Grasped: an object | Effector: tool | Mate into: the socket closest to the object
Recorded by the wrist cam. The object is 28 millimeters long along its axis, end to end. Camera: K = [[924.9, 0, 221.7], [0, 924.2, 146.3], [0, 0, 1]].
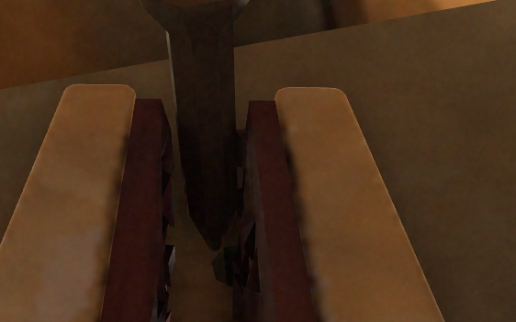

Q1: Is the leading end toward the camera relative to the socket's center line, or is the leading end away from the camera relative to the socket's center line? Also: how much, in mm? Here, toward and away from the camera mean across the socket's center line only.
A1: toward, 0.7 mm
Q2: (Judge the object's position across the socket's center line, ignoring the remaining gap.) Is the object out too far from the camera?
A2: No
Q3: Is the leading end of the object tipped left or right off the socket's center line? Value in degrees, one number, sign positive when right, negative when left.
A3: -1
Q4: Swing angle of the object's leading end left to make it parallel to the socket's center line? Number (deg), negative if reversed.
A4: -1
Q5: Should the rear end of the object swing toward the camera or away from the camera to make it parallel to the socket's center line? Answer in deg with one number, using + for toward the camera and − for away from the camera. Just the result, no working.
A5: 0
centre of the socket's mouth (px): [240, 265]
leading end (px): [214, 246]
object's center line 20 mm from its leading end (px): [201, 62]
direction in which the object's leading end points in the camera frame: [0.04, 0.73, 0.68]
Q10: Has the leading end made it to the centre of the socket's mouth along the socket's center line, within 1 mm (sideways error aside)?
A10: no
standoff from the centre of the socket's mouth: 3.6 mm
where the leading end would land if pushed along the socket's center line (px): [217, 273]
